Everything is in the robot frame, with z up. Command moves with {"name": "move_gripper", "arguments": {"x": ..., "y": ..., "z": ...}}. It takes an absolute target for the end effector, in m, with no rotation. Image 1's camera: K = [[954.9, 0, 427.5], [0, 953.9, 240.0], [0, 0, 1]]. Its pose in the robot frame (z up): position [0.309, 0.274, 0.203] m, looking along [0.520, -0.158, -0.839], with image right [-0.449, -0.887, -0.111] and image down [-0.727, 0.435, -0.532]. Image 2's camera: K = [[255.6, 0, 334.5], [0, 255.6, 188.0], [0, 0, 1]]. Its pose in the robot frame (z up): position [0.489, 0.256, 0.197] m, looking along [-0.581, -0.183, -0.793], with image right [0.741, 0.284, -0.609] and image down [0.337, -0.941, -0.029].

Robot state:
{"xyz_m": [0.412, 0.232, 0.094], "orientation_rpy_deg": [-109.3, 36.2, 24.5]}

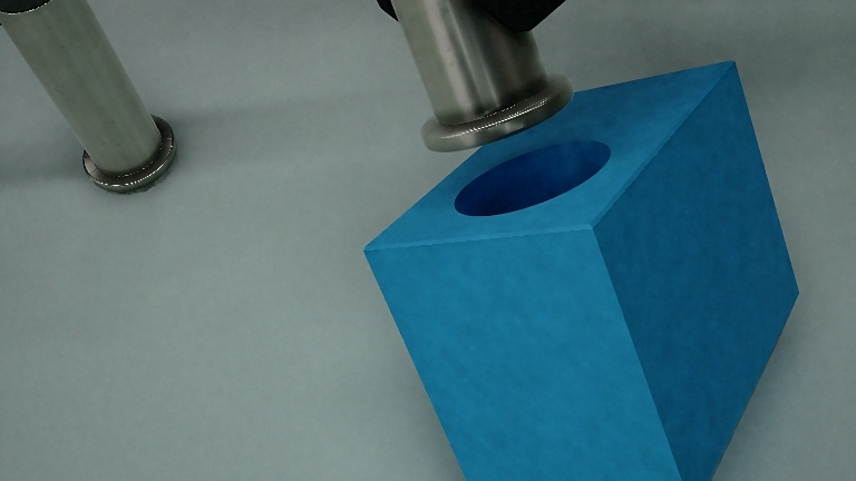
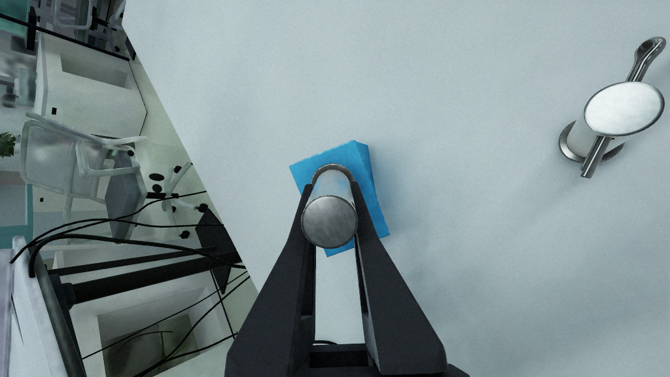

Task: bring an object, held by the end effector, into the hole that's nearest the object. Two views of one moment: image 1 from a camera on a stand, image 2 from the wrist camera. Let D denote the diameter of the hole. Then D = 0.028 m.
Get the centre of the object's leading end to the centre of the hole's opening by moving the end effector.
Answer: {"name": "move_gripper", "arguments": {"x": 0.405, "y": 0.230, "z": 0.085}}

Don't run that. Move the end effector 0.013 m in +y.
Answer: {"name": "move_gripper", "arguments": {"x": 0.412, "y": 0.245, "z": 0.094}}
